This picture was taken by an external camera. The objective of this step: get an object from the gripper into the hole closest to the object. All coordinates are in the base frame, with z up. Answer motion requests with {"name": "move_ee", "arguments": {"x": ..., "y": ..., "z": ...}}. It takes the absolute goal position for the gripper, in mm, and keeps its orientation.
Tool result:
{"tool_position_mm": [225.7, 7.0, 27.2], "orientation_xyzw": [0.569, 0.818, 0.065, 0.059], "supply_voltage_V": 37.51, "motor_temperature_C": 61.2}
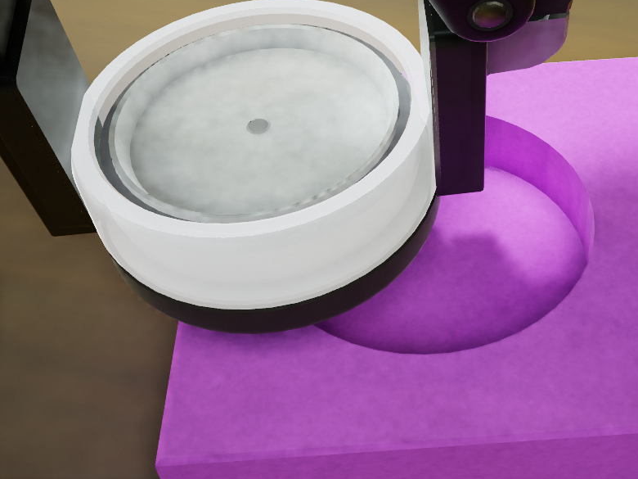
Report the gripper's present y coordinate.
7.0
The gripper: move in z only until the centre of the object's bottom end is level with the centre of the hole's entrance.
{"name": "move_ee", "arguments": {"x": 225.7, "y": 7.0, "z": 20.3}}
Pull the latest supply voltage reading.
37.51 V
